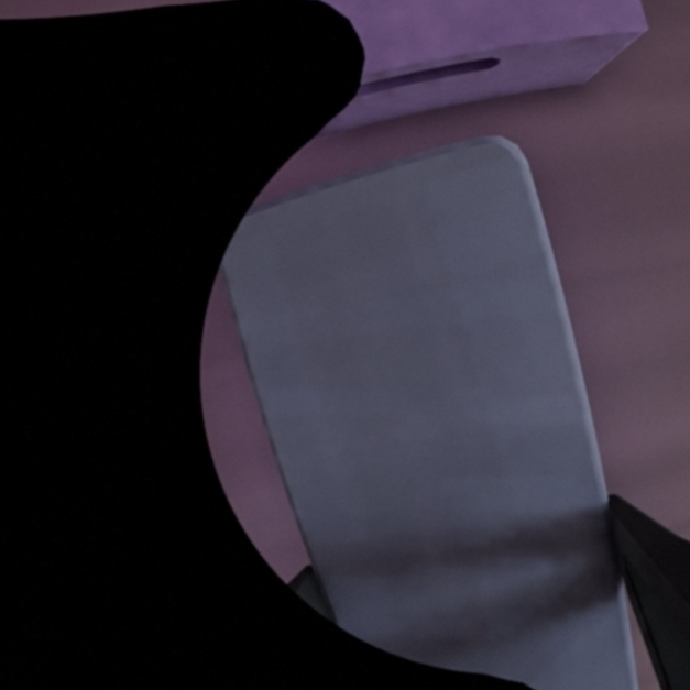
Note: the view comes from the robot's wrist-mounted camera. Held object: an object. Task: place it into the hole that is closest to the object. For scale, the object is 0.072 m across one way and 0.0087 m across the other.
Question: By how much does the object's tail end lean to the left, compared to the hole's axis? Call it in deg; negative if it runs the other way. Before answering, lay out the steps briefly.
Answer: Leading end at (356, 172)
50 mm back along its center line: (415, 392)
If it were straight, that would be at (408, 388)
The difference has a component of 5.3 px to the right
At about 4.46 px/mm, that's 5.3 / 4.46 = 1.2 mm
Its tail end leans asin(1.2 / 50) = 1° that way, so its leading end points to the left
Answer: -1
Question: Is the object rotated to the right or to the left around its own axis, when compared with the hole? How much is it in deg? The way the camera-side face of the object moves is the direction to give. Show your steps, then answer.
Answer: Across its leading end, its midline runs from (225, 217) to (500, 133)
Matched to the hole, that would run from (221, 216) to (500, 136)
So it's rolled about 5° to the left
Answer: Left, 5°
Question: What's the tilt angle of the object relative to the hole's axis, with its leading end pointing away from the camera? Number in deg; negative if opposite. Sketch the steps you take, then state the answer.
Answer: Leading end at (356, 172)
50 mm back along its center line: (415, 392)
If it were straight, that would be at (408, 388)
The difference has a component of 7.3 px nearer to the camera
At about 1.18 px/mm, that's 7.3 / 1.18 = 6.2 mm
Its tail end leans asin(6.2 / 50) = 7° that way, so its leading end points further from the camera
Answer: 7
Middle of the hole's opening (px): (337, 96)
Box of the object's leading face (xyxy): [219, 129, 501, 219]
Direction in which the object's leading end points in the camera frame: [-0.26, -0.96, -0.12]
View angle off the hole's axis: 75°
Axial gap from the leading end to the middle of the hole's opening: 18.2 mm
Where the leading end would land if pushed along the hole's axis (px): (339, 96)
